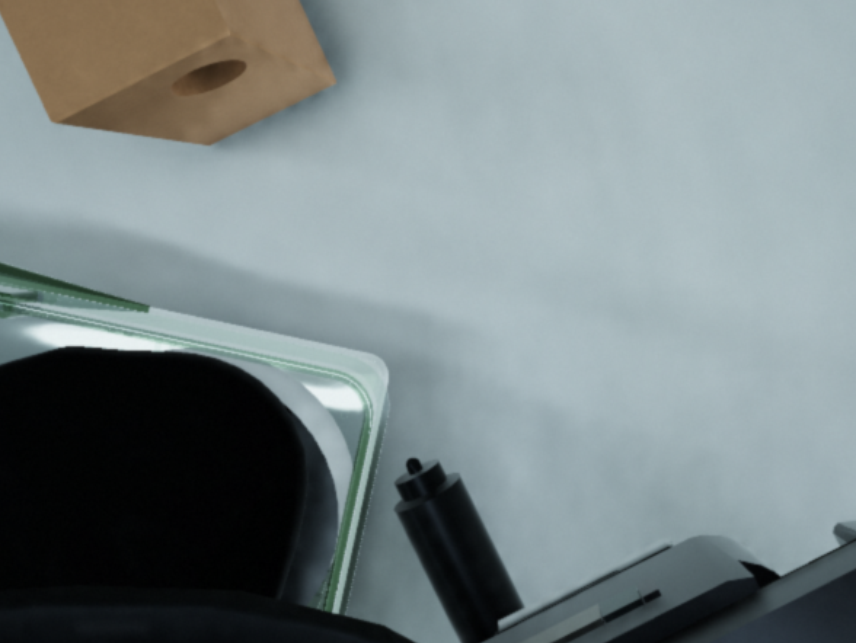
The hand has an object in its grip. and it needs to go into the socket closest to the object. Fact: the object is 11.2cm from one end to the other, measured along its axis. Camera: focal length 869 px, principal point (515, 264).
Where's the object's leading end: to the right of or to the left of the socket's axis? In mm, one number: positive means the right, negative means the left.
3.8
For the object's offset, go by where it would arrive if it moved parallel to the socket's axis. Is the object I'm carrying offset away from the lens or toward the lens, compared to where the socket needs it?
It's offset toward the lens.
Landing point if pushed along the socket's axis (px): (225, 61)
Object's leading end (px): (409, 458)
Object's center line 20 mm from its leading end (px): (459, 559)
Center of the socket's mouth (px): (209, 78)
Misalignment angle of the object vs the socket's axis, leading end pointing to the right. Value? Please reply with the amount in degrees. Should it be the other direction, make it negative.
-1
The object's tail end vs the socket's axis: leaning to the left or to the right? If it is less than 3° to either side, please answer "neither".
neither
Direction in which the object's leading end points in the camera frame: [-0.44, -0.90, -0.02]
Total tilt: 2°
